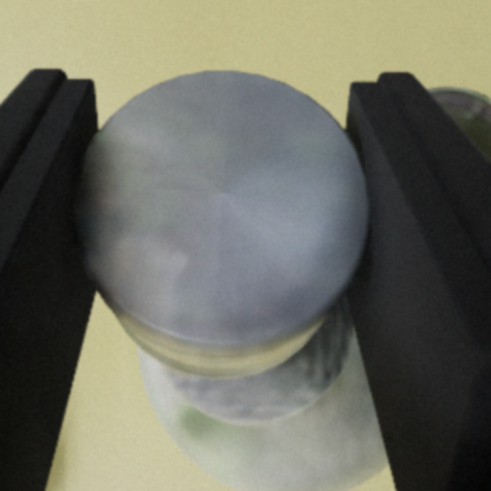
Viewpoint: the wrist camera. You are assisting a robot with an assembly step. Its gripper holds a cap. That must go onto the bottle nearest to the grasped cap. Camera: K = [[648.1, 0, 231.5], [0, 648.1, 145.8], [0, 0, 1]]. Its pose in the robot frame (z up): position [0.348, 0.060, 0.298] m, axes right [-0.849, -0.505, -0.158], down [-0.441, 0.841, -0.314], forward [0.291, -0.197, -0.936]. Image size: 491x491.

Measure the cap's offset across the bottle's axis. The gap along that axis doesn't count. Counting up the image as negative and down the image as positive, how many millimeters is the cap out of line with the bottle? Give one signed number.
-6.2 mm

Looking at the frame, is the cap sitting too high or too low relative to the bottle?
Too high

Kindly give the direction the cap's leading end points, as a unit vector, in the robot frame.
[0.09, 0.20, -0.98]

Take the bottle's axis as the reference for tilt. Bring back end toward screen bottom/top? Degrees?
Toward screen bottom, 7°

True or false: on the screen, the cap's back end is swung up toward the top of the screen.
True

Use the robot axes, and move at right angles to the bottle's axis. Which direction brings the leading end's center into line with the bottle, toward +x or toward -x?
-x

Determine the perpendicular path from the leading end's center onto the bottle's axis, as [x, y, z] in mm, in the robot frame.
[-5.4, 4.0, 0.0]

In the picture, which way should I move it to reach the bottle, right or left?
right

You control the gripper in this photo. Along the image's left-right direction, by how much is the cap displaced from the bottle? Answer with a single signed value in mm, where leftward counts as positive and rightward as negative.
+2.6 mm

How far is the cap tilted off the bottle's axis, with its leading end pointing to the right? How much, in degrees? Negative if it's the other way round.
-10

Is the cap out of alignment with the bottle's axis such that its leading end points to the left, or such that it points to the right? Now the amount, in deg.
Left, 10°

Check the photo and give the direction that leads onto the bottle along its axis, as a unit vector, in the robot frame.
[0.00, 0.00, -1.00]
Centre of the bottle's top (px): (248, 312)
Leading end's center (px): (221, 258)
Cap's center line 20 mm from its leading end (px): (223, 201)
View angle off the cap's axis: 16°
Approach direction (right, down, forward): [0.16, 0.31, 0.94]
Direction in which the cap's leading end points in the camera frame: [-0.02, 0.43, 0.90]

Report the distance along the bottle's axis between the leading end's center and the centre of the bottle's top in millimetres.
Can't tell exactly from nearly end-on: roughly 1 to 12 mm. A look from the side would settle it.
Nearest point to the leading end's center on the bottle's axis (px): (241, 309)
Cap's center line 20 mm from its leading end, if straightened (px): (185, 227)
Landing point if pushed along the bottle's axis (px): (228, 265)
